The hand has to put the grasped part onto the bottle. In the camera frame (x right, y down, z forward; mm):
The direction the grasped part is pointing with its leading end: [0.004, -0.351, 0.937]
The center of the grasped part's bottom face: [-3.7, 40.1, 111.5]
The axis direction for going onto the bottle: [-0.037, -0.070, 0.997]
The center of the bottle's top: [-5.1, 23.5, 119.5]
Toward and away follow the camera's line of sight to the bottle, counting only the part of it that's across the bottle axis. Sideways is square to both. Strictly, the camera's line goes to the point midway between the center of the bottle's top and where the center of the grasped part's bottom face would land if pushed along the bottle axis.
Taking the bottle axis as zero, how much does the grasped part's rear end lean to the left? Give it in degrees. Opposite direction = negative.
+2
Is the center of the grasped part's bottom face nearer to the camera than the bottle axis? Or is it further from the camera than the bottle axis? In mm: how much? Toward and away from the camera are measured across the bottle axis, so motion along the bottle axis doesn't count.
further, 16 mm
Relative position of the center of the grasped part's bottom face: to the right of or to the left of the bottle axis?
right
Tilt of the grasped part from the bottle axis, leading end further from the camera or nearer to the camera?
nearer
